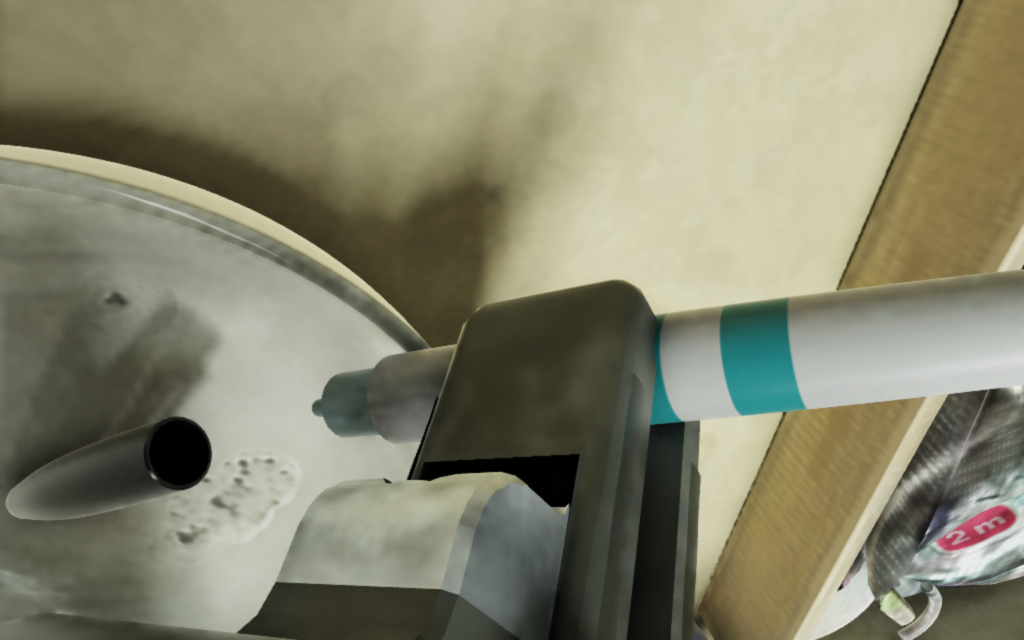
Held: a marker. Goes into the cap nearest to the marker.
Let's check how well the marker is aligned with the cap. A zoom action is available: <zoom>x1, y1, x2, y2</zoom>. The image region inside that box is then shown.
<zoom>90, 220, 470, 600</zoom>
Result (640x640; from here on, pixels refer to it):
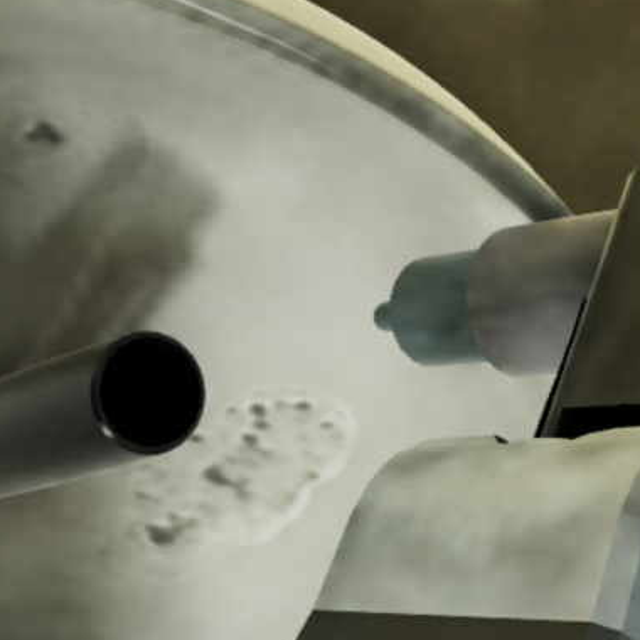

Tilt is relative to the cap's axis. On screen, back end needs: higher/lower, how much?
Higher, 8°

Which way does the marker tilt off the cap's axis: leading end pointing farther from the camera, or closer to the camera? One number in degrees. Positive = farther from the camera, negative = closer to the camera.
+4

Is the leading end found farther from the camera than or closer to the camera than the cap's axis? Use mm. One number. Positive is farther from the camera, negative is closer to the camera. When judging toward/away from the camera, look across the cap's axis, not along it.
+3.0

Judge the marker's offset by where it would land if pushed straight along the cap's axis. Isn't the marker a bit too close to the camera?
No

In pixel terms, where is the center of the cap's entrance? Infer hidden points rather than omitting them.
(152, 391)

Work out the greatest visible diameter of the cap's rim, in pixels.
110 px

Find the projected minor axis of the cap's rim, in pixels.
101 px

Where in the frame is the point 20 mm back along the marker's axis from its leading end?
(551, 297)

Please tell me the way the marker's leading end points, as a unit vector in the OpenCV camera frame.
[-0.84, 0.15, 0.52]

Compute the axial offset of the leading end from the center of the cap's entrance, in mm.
28.3 mm

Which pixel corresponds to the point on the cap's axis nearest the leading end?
(355, 327)

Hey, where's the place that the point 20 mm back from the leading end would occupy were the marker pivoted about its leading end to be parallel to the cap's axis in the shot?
(554, 261)

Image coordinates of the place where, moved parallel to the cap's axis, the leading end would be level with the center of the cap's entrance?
(177, 381)

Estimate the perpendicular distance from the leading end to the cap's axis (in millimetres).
3.0 mm
